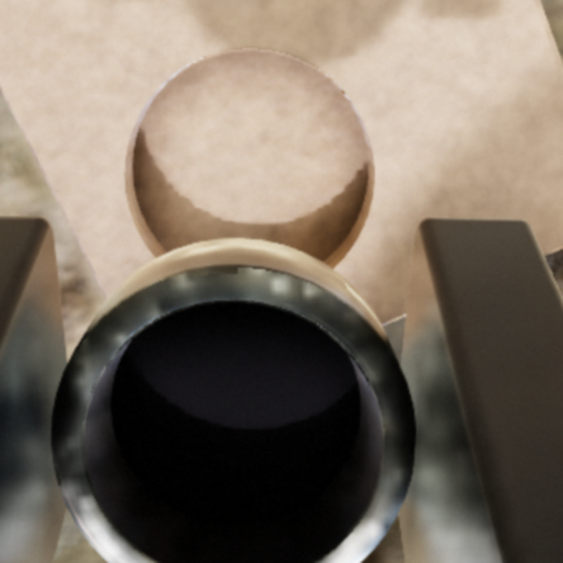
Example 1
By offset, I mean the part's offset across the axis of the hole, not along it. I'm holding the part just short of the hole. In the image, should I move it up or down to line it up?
up
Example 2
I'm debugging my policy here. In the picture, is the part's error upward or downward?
Downward
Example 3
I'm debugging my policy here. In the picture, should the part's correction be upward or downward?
Upward
